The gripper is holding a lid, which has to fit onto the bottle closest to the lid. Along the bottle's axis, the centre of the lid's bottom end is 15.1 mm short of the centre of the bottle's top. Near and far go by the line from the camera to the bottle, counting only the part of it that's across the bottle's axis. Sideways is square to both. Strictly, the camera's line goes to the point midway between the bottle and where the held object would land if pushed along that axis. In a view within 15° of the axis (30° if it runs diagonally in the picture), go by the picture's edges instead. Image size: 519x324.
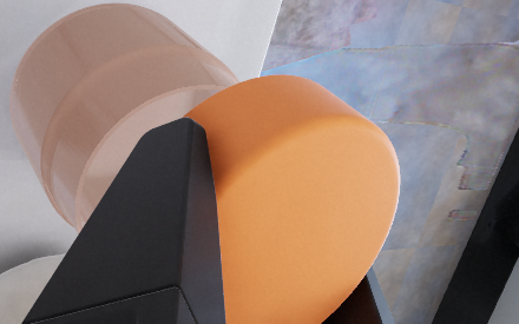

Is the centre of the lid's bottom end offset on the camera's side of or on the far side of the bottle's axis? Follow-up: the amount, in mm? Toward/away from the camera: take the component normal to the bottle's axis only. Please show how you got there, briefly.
Leading end at [243, 198], bottle at [186, 187]
Gap along the axis ≈ 15.1 mm
Pushed straight on, it lands at [211, 163]
Its miss has a component of 1.1 px towards the camera
Scale that way ≈ 3.51 px/mm
Offset = 1.1 / 3.51 = 0.3 mm
=> camera's side, 0.3 mm
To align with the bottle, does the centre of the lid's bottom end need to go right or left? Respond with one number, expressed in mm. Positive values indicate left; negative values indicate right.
7.3
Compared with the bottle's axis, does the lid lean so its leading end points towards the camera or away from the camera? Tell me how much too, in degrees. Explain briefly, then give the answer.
If it were straight, the lid would be seen about 43° from end-on
It's seen about 50° from end-on
Its tail end leans 50 - 43 = 7° away from the camera, so its leading end points towards the camera
=> towards, 7°
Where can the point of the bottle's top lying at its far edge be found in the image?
[239, 244]
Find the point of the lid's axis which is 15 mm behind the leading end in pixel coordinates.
[287, 240]
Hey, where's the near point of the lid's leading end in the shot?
[178, 118]
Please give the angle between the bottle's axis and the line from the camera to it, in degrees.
40°
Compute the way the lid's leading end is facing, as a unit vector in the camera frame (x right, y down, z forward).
[-0.60, -0.43, 0.67]
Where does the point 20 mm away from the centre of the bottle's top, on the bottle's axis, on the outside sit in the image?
[228, 237]
